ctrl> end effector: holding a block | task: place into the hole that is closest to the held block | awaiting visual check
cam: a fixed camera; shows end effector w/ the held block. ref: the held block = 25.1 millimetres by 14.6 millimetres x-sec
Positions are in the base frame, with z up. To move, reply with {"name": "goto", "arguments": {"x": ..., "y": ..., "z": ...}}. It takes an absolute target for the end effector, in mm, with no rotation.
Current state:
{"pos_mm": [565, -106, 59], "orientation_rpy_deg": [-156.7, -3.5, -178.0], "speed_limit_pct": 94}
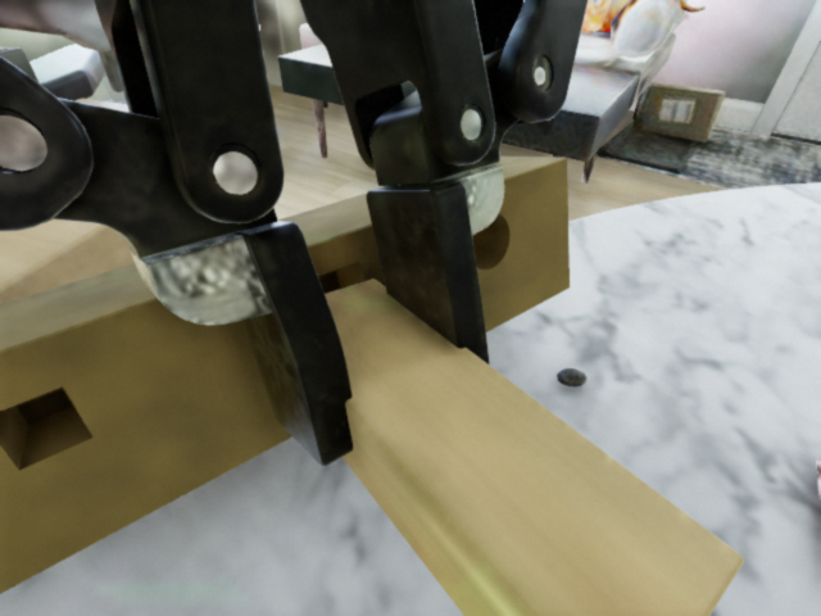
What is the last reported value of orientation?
[-156.7, -3.5, -178.0]
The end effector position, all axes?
[565, -106, 59]
